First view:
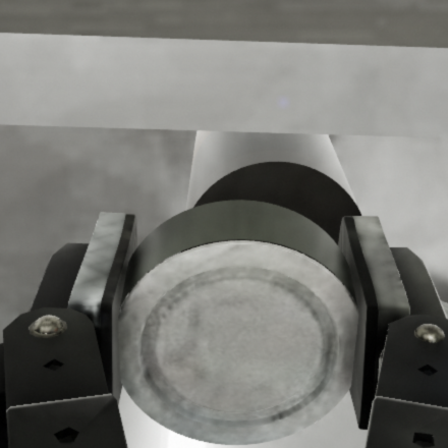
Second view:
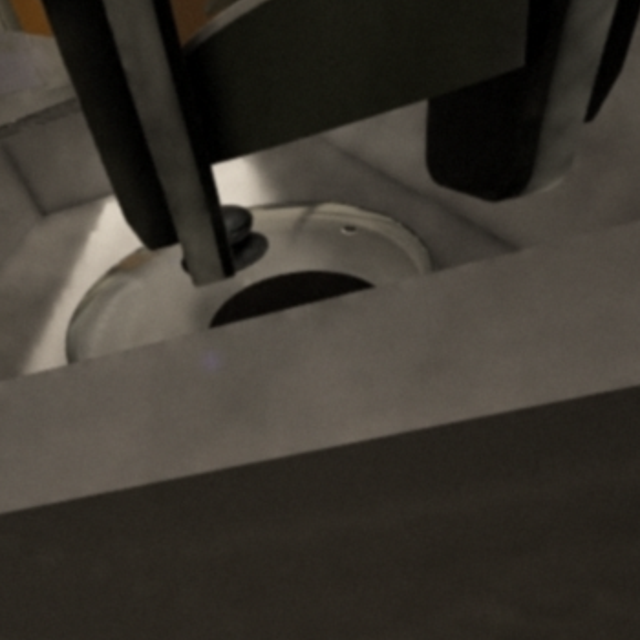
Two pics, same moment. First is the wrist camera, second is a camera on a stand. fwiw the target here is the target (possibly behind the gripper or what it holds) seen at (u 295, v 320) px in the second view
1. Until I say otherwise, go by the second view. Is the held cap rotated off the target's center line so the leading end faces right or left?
Right
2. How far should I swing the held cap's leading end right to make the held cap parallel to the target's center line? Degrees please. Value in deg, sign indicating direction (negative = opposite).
-3.6
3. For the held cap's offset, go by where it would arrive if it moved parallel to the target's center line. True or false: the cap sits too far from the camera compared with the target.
False
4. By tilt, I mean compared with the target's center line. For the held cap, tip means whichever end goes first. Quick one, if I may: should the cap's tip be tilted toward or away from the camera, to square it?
Away
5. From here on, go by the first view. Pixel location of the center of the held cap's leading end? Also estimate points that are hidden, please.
(237, 301)
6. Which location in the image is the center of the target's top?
(275, 252)
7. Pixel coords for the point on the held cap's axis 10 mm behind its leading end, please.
(238, 338)
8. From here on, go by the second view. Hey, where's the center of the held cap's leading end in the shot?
(335, 123)
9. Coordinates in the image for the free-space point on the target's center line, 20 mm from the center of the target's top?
(283, 237)
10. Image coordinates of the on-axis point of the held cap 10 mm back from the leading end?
(325, 39)
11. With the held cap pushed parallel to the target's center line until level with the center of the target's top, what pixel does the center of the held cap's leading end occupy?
(343, 325)
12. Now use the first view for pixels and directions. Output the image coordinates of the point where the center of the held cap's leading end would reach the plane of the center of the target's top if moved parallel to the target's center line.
(235, 226)
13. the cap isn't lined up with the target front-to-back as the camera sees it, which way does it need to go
back, away from the camera
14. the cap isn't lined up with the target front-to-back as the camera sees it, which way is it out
forward, toward the camera
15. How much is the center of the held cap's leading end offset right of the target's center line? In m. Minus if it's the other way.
-0.0079
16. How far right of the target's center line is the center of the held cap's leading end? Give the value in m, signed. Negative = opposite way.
-0.0079
